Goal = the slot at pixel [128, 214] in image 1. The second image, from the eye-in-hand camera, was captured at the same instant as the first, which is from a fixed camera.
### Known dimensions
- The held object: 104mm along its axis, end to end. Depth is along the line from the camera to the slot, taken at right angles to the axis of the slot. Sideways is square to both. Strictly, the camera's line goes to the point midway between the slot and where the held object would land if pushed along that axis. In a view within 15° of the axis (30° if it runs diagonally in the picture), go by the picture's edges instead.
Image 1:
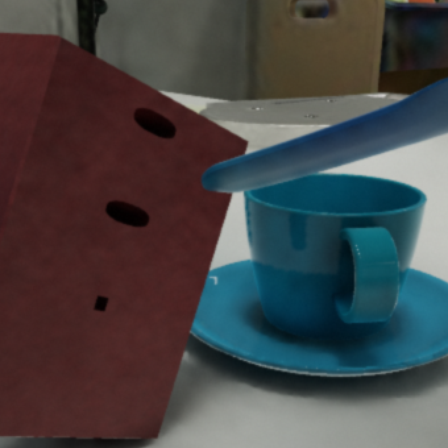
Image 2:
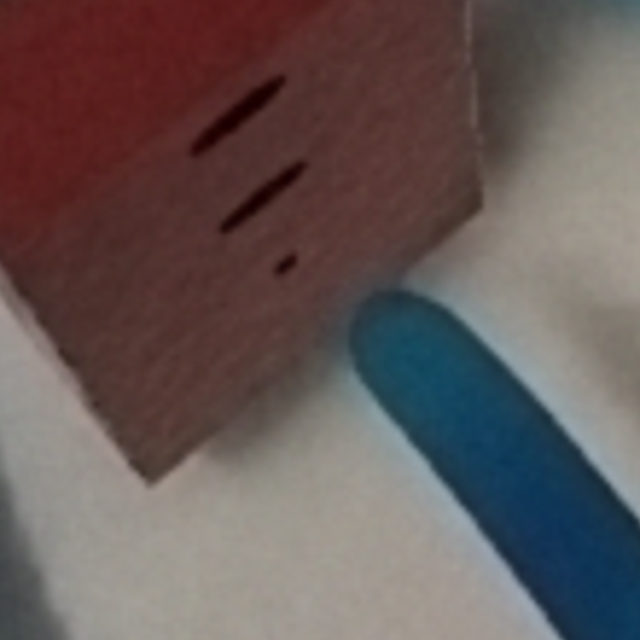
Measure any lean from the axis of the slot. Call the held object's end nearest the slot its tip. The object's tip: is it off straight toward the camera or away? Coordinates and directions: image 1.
Away, by 4°.
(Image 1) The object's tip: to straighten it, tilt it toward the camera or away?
Toward, by 4°.
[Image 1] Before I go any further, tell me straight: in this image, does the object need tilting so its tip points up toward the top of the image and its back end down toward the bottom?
Yes
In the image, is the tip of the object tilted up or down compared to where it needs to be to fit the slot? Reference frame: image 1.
down
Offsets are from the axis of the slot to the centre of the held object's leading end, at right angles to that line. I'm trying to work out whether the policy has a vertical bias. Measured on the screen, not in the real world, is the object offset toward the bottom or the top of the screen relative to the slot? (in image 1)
Top
